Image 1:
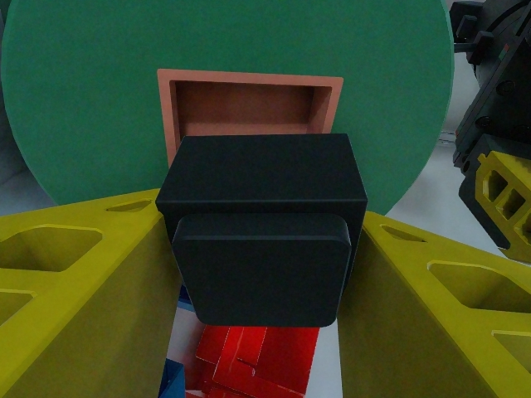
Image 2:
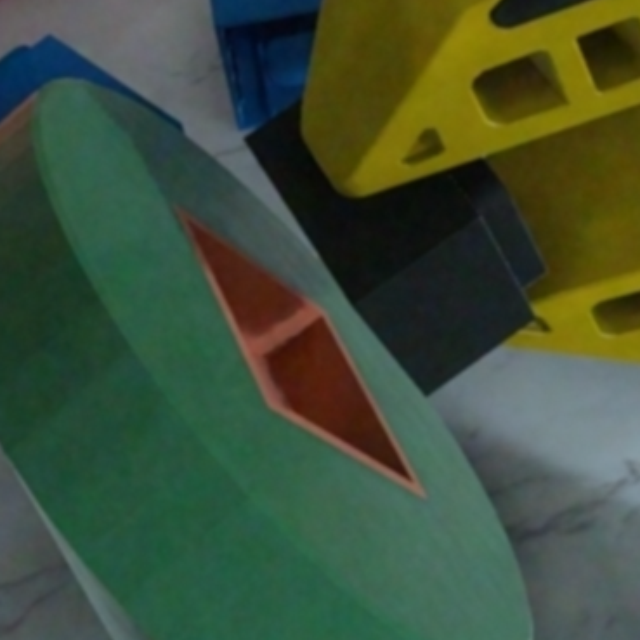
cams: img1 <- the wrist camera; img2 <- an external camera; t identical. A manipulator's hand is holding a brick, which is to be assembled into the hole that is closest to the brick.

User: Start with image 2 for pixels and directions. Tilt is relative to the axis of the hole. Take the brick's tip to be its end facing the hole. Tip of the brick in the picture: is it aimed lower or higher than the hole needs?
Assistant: higher
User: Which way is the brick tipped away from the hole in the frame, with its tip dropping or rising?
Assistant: rising
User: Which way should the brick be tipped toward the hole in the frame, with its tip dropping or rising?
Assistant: dropping
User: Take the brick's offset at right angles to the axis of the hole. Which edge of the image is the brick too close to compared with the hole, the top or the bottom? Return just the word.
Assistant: top
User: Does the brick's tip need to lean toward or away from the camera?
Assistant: It needs to lean away from the camera.
